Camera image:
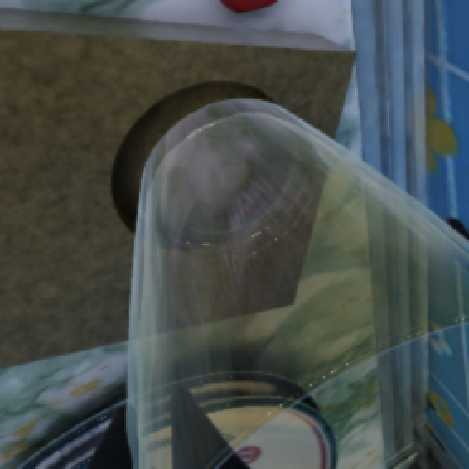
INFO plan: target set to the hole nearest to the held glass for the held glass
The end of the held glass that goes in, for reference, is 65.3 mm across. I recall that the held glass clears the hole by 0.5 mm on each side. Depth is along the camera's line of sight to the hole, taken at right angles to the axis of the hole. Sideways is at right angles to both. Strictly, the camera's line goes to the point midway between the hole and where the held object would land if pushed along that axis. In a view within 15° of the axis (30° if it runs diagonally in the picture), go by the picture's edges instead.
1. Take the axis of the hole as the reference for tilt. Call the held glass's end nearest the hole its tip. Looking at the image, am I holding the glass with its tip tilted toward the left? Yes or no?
No

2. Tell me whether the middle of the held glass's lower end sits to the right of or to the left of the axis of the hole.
Right

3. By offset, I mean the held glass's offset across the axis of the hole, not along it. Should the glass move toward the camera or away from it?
toward

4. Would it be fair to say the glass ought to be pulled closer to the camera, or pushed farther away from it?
pulled
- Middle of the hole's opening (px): (209, 170)
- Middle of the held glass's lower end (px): (230, 176)
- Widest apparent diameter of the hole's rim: 195 px
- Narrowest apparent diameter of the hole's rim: 154 px
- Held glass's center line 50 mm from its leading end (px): (286, 294)
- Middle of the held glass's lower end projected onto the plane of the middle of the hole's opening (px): (225, 169)
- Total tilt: 6 degrees
